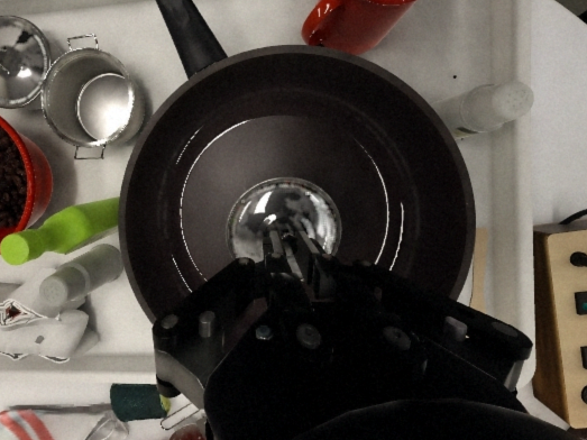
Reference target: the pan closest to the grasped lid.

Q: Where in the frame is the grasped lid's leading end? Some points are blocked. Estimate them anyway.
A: x=282, y=232
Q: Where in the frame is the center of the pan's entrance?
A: x=284, y=225
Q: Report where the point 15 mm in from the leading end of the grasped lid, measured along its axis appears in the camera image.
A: x=286, y=241
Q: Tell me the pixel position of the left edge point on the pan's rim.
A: x=122, y=222
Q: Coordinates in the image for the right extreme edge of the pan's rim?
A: x=467, y=228
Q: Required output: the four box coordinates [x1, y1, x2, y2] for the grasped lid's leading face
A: [225, 176, 340, 283]
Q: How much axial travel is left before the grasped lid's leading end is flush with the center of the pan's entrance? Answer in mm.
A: Hard to tell from nearly end-on: about 0 to 18 mm. A look from the side would help.
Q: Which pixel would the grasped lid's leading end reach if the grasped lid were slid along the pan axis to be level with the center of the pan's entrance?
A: x=281, y=229
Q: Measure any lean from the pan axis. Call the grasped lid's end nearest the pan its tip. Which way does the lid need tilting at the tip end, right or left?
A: Right
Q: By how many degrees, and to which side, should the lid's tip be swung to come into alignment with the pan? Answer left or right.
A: 4 degrees, right
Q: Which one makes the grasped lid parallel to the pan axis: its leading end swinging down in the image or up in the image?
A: Down
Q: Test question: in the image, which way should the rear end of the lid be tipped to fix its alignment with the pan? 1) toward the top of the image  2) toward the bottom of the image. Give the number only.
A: 1
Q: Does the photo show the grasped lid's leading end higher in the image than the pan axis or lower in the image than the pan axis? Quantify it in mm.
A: 3.3 mm lower
